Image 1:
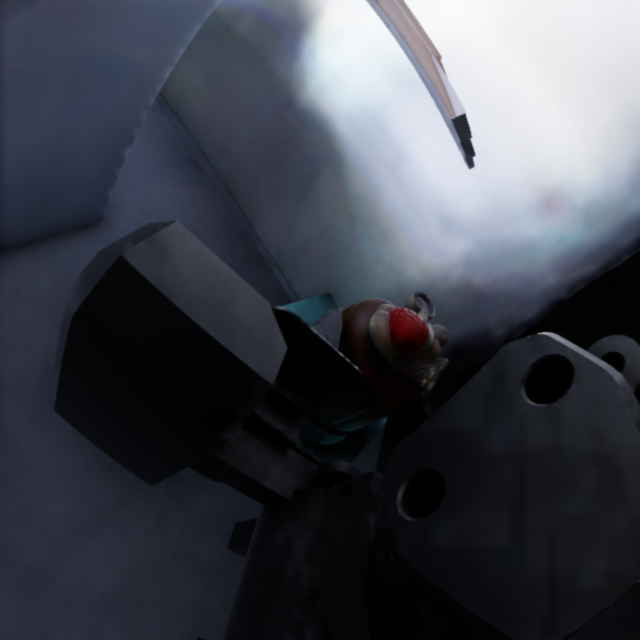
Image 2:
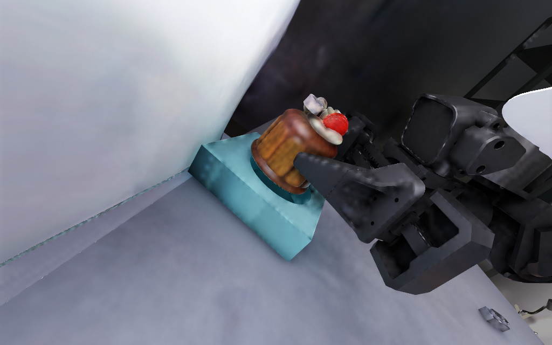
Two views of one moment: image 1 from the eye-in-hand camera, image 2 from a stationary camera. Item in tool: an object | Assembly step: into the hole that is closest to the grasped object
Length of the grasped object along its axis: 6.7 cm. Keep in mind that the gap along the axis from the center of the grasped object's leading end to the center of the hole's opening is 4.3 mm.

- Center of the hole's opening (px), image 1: (318, 384)
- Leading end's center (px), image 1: (332, 379)
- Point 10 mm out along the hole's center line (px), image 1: (331, 378)
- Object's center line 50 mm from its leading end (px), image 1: (406, 343)
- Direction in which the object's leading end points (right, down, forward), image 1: [-0.63, 0.43, 0.65]
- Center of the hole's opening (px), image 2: (281, 175)
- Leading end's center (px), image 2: (279, 166)
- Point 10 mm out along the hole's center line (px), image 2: (288, 167)
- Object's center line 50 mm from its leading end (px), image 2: (318, 123)
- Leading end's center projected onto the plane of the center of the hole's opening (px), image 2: (276, 170)
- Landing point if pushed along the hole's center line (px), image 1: (327, 382)
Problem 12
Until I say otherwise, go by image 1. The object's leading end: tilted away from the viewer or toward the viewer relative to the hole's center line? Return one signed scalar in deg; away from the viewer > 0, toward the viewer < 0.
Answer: +5
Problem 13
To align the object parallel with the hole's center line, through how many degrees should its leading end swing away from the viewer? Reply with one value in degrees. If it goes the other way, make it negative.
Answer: -5
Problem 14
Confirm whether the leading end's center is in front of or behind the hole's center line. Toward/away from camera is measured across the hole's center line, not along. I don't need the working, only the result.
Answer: Behind
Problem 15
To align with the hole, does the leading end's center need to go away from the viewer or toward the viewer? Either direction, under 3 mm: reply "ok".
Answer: Toward
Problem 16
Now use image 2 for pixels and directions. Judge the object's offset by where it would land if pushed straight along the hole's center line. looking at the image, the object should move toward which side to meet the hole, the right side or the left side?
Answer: the right side
